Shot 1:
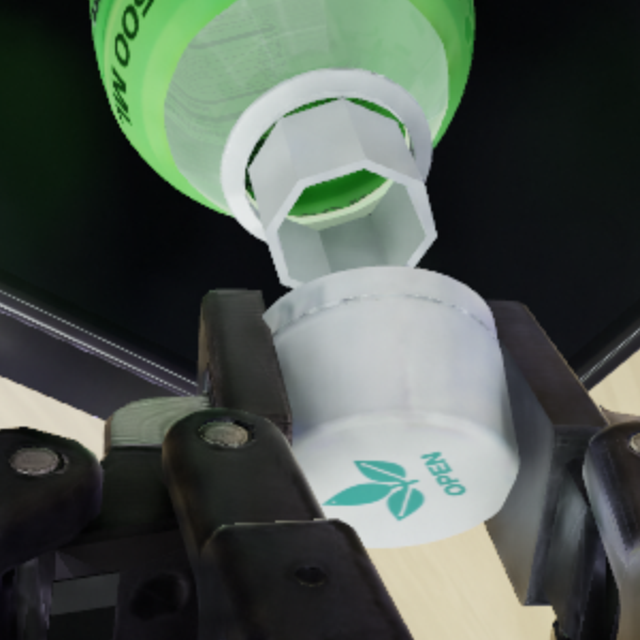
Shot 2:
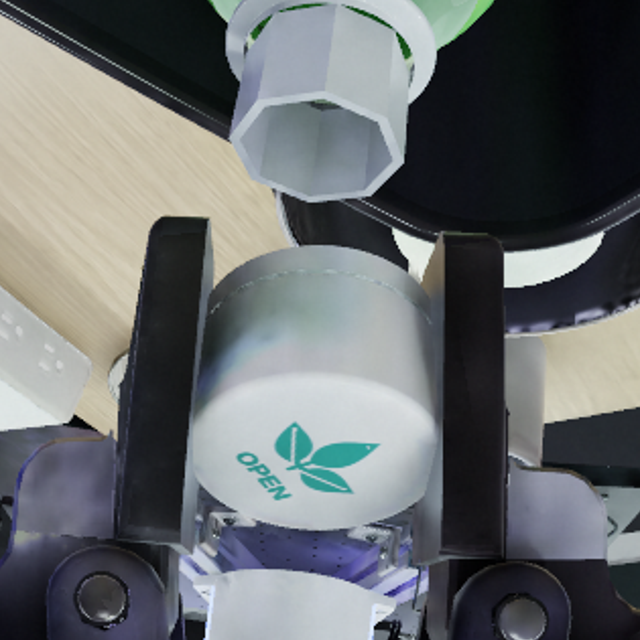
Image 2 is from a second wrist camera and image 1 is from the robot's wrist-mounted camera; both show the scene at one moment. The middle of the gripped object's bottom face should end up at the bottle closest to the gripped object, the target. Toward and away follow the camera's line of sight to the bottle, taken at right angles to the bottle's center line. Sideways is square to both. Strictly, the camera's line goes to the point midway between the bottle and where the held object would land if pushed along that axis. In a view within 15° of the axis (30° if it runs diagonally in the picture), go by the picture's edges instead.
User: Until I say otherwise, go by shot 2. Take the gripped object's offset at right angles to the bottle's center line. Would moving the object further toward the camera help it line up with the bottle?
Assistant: Yes

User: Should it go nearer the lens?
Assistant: Yes

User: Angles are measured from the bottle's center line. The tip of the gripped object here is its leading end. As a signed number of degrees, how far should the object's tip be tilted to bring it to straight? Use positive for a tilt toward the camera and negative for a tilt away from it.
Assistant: +14°

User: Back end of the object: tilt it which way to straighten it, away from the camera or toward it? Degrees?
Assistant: Away from the camera, 14°

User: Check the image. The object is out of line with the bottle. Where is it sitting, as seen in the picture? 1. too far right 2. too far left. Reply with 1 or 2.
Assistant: 1

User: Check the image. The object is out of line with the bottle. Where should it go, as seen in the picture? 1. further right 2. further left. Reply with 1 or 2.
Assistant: 2

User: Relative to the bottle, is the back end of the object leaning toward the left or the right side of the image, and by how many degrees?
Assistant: Toward the right side, 4 degrees

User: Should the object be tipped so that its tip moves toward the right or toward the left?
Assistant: Its tip should move toward the right.

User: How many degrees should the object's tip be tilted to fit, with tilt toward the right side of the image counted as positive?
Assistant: 4°
